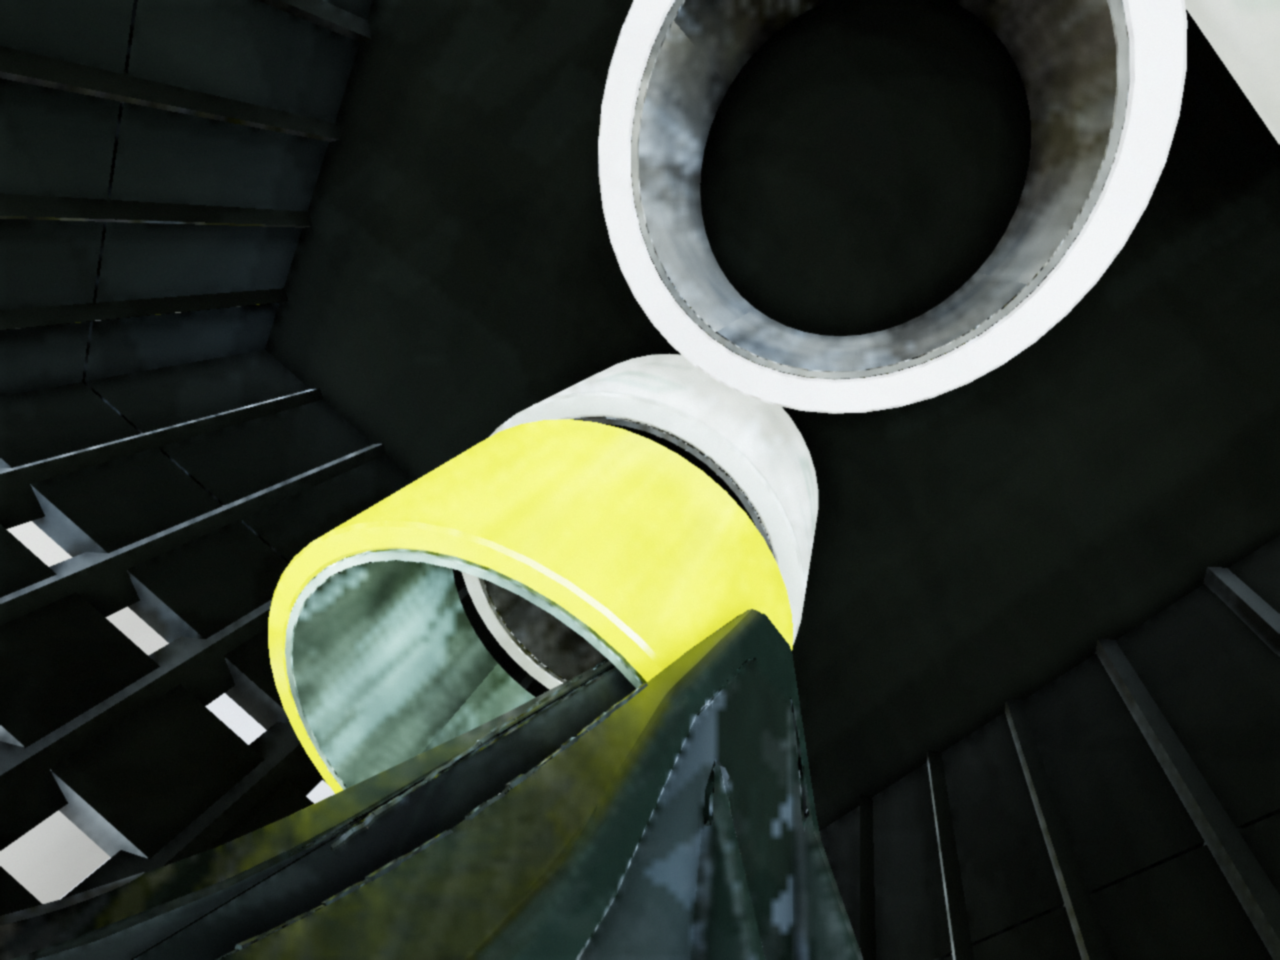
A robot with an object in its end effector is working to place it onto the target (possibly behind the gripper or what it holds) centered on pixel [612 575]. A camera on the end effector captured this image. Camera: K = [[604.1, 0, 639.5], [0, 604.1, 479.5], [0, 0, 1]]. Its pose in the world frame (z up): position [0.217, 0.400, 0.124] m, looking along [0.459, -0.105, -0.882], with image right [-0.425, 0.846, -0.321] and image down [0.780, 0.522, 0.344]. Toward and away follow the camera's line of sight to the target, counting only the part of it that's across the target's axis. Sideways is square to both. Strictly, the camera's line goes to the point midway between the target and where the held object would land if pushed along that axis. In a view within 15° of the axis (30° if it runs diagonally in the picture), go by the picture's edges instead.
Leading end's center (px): (593, 605)
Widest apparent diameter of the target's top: 373 px
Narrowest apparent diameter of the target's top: 305 px
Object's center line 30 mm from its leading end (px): (524, 699)
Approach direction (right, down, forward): [0.32, -0.34, 0.88]
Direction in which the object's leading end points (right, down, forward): [0.36, -0.40, 0.85]
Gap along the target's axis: 12.5 mm
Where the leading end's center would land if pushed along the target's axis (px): (613, 578)
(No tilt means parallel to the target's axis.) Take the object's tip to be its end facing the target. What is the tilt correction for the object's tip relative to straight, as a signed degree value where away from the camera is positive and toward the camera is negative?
+4.1°
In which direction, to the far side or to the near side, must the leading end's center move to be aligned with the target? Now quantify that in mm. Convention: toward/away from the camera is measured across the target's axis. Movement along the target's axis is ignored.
Near side, 0.6 mm
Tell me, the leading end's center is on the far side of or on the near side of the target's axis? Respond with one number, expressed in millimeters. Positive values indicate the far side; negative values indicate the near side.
0.6
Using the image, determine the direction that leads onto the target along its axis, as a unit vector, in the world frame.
[0.00, 0.00, -1.00]
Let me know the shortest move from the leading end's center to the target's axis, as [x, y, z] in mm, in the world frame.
[-0.6, -0.6, 0.0]
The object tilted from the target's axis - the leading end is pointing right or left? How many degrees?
0.0 degrees
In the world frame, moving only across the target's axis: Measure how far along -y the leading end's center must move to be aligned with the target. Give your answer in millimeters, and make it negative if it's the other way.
0.6
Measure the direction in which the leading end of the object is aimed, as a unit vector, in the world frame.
[-0.07, 0.01, -1.00]
